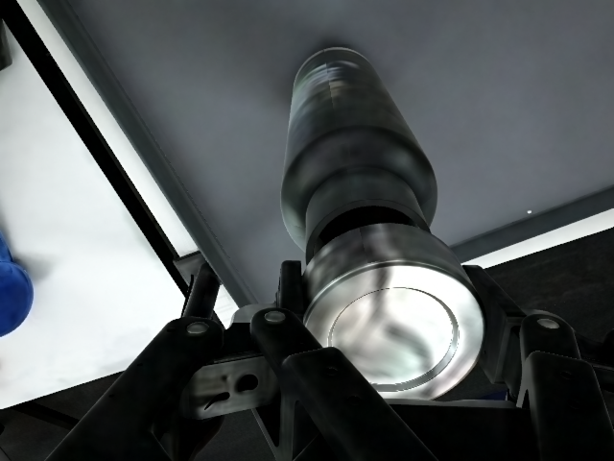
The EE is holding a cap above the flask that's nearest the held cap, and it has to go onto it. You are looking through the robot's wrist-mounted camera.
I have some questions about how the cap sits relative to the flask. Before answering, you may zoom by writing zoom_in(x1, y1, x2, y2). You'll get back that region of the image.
zoom_in(260, 170, 540, 450)
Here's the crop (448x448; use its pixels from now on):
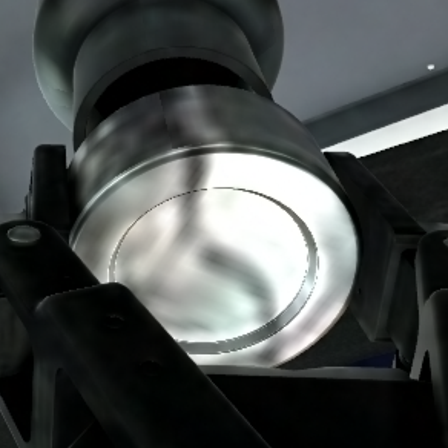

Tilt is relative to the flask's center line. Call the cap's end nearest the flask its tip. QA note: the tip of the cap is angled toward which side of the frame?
Left

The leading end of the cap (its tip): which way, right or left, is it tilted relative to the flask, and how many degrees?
Left, 1.7°

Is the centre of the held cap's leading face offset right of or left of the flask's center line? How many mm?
0.8 mm right

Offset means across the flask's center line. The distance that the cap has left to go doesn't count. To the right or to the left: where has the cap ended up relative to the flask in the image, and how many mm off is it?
To the right, 0.8 mm

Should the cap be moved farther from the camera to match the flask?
No

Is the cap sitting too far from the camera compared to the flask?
Yes

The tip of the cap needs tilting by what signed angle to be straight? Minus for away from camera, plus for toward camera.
+2.3°

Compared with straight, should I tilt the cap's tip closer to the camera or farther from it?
Closer to the camera.

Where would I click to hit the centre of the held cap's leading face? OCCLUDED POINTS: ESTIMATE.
x=193, y=203

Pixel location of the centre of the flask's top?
x=175, y=138

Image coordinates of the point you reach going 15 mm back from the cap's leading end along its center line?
x=205, y=247

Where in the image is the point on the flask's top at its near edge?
x=155, y=47

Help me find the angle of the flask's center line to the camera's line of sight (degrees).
32.9

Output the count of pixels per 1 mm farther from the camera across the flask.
3.6

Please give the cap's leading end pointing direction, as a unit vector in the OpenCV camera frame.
[-0.02, -0.44, 0.90]

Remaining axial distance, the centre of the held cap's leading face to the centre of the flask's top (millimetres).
22.1 mm

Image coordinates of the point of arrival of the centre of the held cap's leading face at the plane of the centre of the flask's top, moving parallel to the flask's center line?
x=180, y=146
